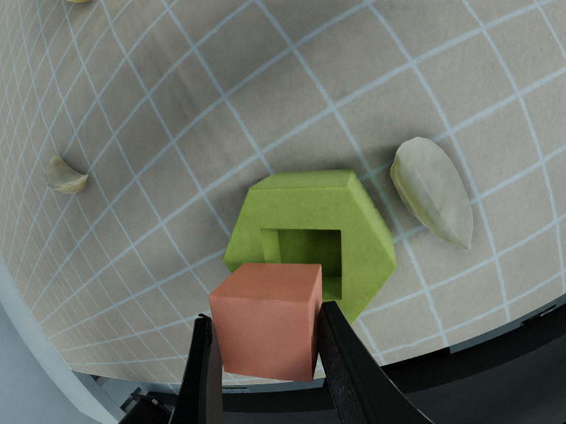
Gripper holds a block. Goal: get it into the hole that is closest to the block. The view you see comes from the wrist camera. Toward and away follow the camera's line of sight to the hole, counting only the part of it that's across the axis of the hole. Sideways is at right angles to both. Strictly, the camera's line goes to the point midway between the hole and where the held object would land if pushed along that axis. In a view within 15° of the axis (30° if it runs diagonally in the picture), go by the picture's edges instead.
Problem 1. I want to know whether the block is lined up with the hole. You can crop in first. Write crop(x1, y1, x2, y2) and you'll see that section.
crop(180, 190, 380, 390)
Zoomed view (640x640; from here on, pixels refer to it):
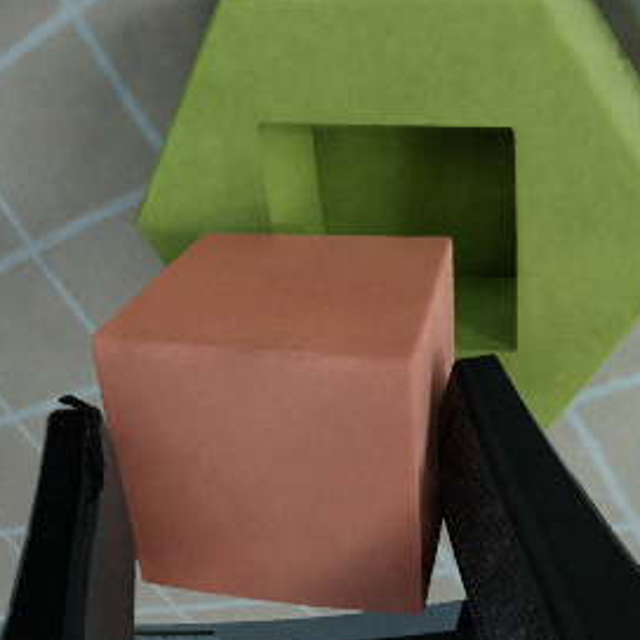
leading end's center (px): [332, 348]
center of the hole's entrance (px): [391, 242]
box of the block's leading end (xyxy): [204, 230, 457, 456]
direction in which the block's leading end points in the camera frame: [0.23, -0.16, 0.96]
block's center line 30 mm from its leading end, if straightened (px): [256, 493]
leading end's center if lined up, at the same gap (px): [375, 274]

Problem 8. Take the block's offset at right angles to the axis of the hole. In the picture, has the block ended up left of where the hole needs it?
Yes

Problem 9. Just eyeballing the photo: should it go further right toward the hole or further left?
It should go further right.

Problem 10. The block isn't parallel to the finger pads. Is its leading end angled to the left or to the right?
right

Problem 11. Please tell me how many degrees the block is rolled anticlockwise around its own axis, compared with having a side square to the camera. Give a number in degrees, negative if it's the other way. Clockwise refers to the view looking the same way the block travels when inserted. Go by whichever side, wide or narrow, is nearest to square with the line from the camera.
28

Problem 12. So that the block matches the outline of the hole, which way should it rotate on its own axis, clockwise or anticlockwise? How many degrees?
clockwise, 1°

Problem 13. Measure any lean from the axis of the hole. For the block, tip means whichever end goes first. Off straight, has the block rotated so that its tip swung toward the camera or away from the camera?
Away from the camera

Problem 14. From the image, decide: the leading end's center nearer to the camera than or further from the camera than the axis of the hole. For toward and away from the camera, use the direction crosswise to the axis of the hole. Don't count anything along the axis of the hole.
further

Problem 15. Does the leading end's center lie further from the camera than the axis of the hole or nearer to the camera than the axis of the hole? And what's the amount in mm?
further, 14.7 mm
